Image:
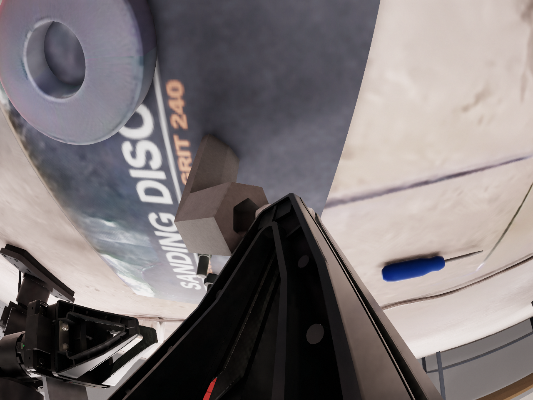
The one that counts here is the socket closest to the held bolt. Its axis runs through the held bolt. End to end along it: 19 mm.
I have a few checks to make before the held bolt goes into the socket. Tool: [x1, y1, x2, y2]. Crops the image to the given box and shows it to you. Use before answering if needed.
[210, 170, 310, 270]
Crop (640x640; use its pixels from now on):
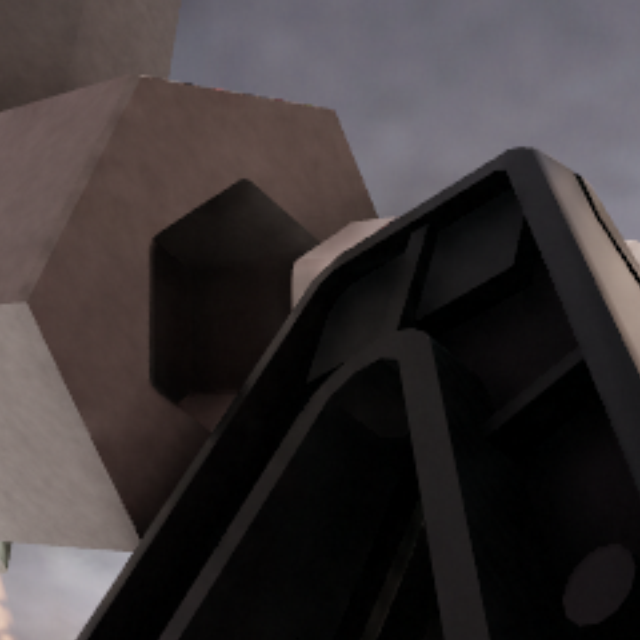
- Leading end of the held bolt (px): x=344, y=316
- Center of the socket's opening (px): x=245, y=315
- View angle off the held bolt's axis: 44°
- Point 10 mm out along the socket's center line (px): x=391, y=300
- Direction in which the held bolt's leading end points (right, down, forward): [-0.70, 0.10, 0.71]
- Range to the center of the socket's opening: 8.1 cm
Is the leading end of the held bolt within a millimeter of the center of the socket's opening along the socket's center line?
Yes
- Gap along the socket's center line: 0.3 mm
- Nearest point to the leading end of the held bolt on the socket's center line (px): x=248, y=315
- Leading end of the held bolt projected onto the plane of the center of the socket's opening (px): x=341, y=317
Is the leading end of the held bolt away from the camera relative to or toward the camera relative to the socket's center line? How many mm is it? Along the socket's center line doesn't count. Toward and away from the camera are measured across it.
Away, 6.6 mm
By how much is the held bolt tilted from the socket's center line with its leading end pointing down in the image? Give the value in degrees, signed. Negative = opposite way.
-1
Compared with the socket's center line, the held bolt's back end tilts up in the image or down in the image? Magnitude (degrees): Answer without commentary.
Down, 1°
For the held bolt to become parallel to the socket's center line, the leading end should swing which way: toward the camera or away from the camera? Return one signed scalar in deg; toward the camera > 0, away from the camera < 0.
1
